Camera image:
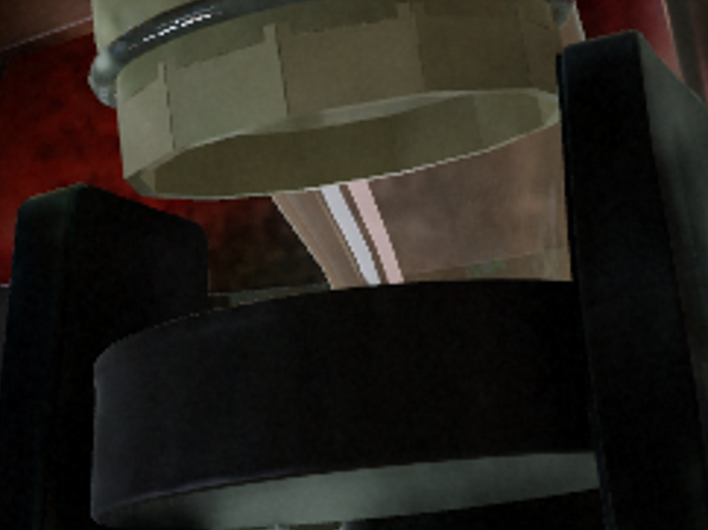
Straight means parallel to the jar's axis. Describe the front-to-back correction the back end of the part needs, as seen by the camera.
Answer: Leaning away from the camera
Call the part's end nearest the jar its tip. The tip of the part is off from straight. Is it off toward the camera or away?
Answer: away
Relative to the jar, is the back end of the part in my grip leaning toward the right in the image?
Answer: No
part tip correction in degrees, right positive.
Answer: -6
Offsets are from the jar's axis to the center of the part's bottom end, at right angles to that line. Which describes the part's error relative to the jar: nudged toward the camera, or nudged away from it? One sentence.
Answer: It's nudged toward the camera.
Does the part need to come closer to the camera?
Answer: No.
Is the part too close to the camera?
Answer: Yes.
